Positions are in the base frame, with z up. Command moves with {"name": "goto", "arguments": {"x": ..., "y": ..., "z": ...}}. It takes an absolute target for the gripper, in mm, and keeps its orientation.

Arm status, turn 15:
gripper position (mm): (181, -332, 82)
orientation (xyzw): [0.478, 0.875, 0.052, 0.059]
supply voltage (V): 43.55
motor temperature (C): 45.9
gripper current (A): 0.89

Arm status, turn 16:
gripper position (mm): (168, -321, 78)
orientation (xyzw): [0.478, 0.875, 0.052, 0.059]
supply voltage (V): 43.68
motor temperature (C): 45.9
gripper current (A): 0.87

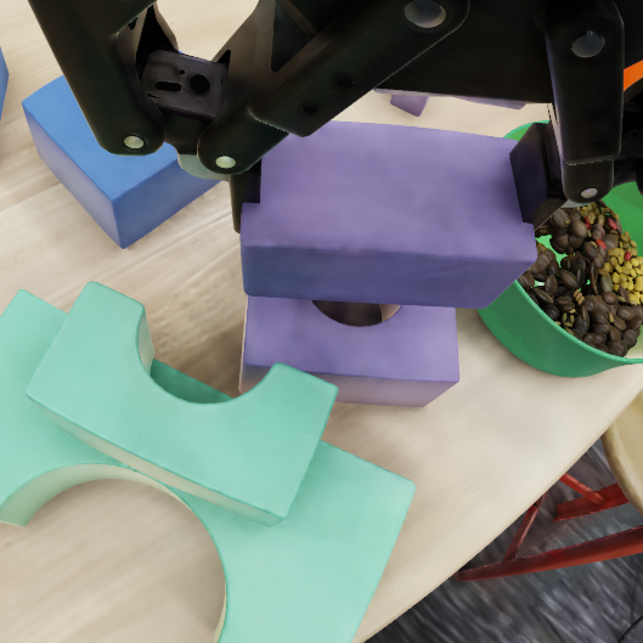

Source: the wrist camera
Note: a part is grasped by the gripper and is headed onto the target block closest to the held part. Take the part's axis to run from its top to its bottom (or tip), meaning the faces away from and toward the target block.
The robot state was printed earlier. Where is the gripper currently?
(168, -321, 78)
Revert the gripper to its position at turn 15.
{"name": "goto", "arguments": {"x": 181, "y": -332, "z": 82}}
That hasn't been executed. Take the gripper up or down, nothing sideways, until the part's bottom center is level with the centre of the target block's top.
{"name": "goto", "arguments": {"x": 168, "y": -321, "z": 48}}
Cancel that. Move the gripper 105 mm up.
{"name": "goto", "arguments": {"x": 168, "y": -321, "z": 183}}
